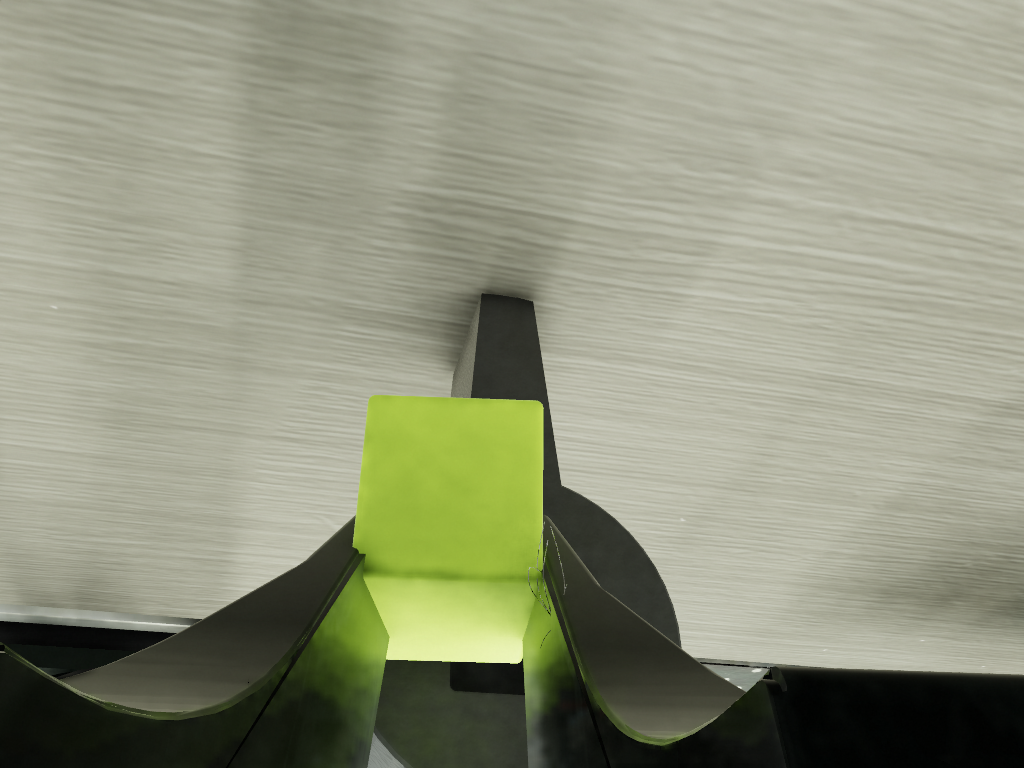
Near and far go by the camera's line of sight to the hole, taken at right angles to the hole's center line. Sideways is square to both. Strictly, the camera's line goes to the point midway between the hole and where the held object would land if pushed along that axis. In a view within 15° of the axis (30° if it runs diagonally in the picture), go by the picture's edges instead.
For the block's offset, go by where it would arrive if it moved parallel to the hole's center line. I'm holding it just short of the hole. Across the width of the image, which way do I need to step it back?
To the right.

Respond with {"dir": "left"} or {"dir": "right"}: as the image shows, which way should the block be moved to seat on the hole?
{"dir": "right"}

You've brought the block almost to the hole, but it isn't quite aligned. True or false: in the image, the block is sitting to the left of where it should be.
True

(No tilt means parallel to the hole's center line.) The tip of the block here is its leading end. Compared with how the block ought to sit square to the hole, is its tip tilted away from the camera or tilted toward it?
Away from the camera

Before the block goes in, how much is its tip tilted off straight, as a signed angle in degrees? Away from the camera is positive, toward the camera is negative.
+14°

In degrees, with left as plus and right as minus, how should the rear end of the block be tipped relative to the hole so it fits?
-7°

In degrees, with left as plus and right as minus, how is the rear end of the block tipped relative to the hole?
+7°

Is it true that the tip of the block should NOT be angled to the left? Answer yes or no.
no

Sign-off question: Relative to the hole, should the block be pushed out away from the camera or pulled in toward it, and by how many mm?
Out away from the camera, 16 mm
